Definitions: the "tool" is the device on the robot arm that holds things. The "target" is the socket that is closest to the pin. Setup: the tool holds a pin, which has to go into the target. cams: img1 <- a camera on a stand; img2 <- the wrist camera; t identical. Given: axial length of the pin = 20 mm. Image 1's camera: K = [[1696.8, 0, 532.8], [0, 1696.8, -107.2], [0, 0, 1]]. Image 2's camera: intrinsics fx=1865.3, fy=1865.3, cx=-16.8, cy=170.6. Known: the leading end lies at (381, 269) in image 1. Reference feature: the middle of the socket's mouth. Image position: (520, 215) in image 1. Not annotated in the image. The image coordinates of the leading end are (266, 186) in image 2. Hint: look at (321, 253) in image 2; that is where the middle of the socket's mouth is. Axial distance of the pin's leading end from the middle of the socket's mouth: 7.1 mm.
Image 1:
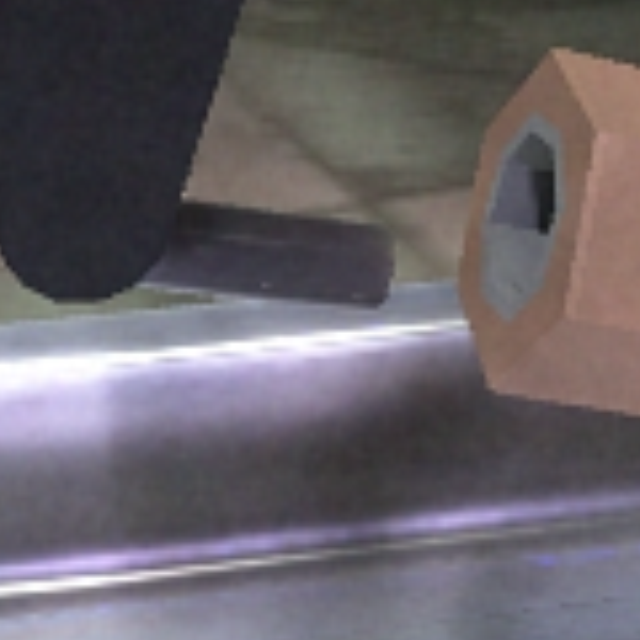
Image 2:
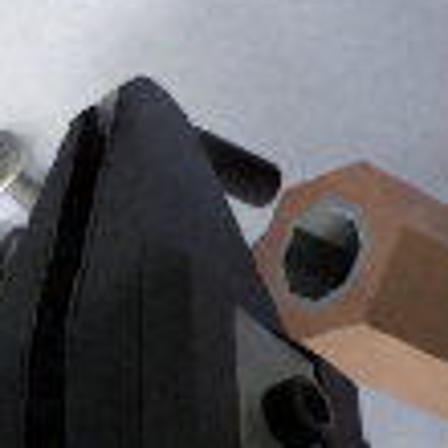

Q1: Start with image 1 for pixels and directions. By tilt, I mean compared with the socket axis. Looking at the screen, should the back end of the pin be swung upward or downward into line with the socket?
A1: upward
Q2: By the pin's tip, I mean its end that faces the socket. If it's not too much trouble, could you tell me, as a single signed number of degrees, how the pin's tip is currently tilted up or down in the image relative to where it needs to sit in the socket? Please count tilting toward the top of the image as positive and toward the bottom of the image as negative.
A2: +3°
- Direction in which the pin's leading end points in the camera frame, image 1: [0.90, 0.20, 0.39]
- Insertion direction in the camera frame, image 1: [0.91, 0.25, 0.34]
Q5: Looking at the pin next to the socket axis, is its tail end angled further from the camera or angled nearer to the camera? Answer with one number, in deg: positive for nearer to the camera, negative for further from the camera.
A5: 2
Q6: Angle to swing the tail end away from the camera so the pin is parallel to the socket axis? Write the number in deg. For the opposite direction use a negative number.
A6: 2
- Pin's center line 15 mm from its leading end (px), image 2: (148, 130)
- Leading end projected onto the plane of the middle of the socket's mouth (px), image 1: (495, 290)
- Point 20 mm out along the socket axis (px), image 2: (175, 182)
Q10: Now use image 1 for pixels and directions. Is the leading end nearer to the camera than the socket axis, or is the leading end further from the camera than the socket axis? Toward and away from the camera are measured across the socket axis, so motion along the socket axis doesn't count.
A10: Further
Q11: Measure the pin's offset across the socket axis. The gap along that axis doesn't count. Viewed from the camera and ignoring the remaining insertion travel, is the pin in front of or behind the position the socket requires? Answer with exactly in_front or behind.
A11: behind
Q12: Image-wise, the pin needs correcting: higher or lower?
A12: Higher
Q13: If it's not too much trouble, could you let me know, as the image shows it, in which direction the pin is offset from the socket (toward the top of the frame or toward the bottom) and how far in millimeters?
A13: Toward the bottom of the frame, 4.4 mm
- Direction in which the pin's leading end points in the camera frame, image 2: [0.80, 0.35, 0.50]
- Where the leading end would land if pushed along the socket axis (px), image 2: (315, 211)
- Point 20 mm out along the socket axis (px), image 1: (182, 147)
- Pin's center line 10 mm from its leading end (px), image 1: (210, 248)
